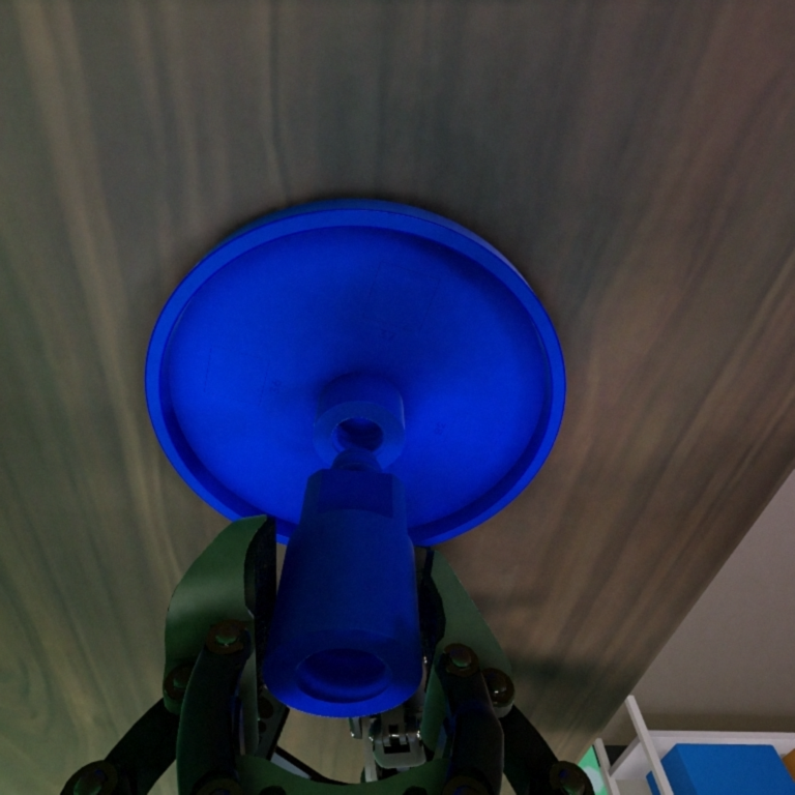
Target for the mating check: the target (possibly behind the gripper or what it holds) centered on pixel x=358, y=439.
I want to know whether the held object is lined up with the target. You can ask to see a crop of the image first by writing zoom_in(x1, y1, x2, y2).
zoom_in(150, 300, 520, 670)
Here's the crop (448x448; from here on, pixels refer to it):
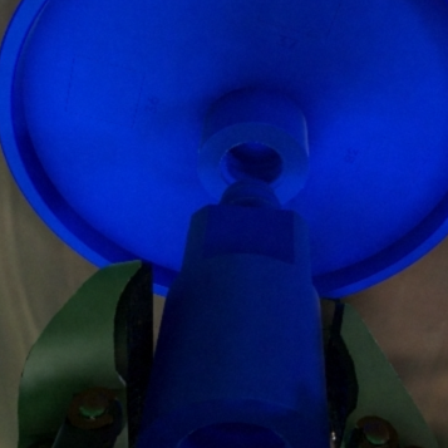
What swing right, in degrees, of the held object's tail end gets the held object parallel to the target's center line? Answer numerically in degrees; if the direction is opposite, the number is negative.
0
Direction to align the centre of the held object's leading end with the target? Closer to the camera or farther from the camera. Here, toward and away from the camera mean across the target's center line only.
Farther
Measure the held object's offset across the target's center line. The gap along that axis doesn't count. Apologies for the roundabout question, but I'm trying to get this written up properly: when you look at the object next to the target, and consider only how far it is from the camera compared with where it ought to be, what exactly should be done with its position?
Move it farther from the camera
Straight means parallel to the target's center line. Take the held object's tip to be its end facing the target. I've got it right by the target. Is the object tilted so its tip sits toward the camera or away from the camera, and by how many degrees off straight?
Tip away from the camera, 2°
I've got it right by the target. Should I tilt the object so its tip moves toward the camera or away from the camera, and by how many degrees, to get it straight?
Tip toward the camera, 2°
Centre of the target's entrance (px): x=253, y=169
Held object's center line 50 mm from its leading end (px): x=243, y=310
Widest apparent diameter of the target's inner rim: 67 px
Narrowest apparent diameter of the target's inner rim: 52 px
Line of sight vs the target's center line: 39°
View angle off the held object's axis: 39°
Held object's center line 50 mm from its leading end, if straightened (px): x=244, y=314
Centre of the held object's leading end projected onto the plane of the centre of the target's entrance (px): x=252, y=153
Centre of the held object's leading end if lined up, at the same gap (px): x=251, y=212
